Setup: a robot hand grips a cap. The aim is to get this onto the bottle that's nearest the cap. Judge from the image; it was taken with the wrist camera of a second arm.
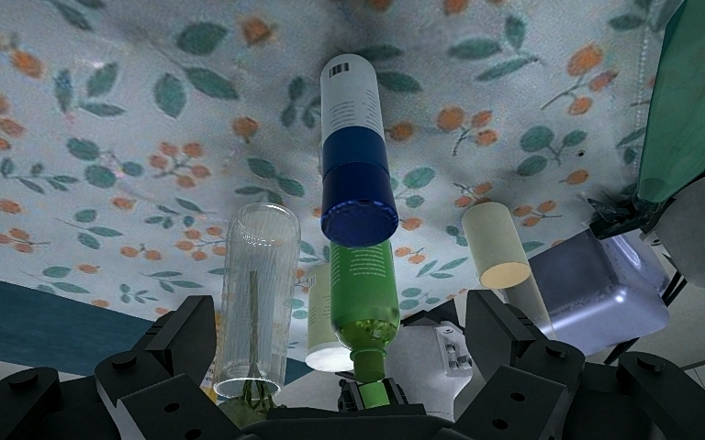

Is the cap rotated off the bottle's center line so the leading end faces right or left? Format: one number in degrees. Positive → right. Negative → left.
-14
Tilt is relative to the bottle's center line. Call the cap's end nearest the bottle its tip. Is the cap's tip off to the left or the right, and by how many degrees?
The left, 14°
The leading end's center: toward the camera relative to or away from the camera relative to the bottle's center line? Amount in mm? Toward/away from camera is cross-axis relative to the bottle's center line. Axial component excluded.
Hard to tell from this view: probably between 2.0 mm away and 12.0 mm away. A closer look or another angle would help.
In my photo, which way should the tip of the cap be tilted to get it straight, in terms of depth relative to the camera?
Away from the camera
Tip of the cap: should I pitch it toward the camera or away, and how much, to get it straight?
Away, 3°
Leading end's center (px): (366, 389)
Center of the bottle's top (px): (369, 376)
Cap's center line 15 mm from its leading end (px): (372, 407)
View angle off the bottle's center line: 71 degrees
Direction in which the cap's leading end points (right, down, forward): [-0.28, -0.76, 0.58]
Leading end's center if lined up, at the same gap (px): (370, 386)
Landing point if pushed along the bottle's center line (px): (366, 379)
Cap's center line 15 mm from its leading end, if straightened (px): (368, 408)
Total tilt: 14 degrees
